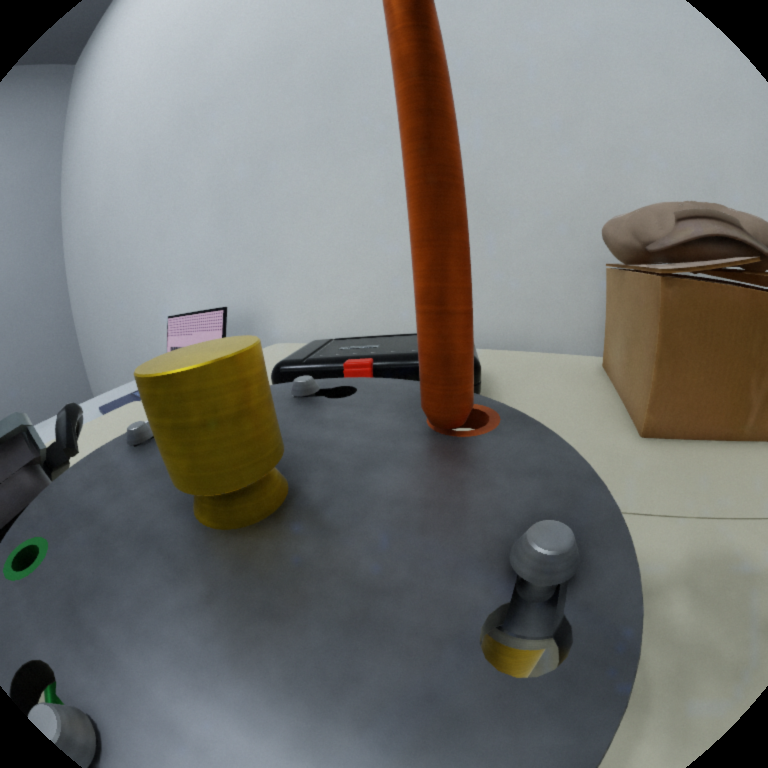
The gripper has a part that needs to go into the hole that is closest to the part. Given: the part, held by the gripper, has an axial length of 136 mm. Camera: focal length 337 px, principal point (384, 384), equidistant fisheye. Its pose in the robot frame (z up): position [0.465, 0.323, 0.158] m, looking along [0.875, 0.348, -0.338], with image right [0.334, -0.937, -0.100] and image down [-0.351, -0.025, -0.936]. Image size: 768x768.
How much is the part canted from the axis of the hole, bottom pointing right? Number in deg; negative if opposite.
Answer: -0.8

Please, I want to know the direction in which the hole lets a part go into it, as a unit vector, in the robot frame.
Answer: [0.00, 0.00, -1.00]

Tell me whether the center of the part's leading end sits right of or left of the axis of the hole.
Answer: left

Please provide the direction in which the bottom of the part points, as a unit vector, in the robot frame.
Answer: [0.00, 0.01, -1.00]

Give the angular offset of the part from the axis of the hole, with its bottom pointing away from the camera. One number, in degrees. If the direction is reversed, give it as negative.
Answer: 0.0

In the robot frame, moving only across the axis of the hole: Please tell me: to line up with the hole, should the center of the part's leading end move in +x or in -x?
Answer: +x

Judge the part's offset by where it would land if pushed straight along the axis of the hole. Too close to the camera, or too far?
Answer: Too close.

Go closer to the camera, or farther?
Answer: Farther.
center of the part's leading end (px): (447, 420)
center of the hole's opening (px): (463, 418)
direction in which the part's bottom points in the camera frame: [0.09, 0.94, 0.34]
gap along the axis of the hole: 1.4 mm
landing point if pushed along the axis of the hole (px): (447, 425)
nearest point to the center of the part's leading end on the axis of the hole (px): (463, 413)
